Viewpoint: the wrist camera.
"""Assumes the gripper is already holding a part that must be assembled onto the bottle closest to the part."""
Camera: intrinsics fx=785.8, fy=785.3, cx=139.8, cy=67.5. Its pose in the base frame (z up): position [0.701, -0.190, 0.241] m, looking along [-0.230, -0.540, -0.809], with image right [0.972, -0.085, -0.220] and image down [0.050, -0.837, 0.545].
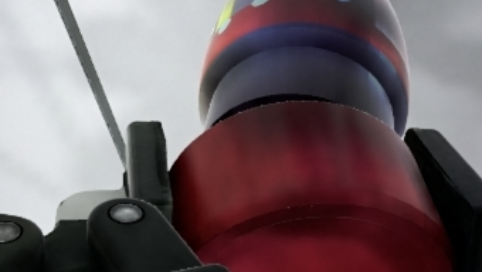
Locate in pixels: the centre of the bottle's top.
x=293, y=173
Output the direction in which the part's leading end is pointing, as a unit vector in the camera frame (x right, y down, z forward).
[0.02, -0.54, 0.84]
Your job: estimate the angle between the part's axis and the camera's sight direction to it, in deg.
43
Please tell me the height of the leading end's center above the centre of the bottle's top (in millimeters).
10
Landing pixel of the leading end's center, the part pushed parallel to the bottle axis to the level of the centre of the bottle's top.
x=290, y=171
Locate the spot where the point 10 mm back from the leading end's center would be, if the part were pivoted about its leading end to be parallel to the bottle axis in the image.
x=284, y=238
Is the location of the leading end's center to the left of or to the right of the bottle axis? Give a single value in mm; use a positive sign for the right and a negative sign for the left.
-1
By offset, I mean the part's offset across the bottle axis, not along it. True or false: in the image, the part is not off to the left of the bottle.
False
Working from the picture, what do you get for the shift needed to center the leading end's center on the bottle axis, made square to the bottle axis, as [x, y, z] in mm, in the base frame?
[0.6, -0.7, 0.0]
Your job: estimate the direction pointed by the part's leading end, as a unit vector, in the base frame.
[-0.20, -0.01, -0.98]
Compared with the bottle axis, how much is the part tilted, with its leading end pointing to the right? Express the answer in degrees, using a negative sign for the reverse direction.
-11
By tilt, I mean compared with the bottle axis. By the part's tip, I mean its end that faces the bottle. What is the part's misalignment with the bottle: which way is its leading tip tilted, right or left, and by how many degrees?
Left, 11 degrees
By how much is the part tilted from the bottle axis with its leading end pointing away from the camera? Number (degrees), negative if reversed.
+1
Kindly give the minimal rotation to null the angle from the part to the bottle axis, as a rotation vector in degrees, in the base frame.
[0, -11, 0]
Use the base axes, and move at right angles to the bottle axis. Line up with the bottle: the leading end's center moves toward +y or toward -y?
-y
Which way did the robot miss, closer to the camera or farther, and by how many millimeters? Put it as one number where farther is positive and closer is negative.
-1 mm
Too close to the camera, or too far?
Too close.
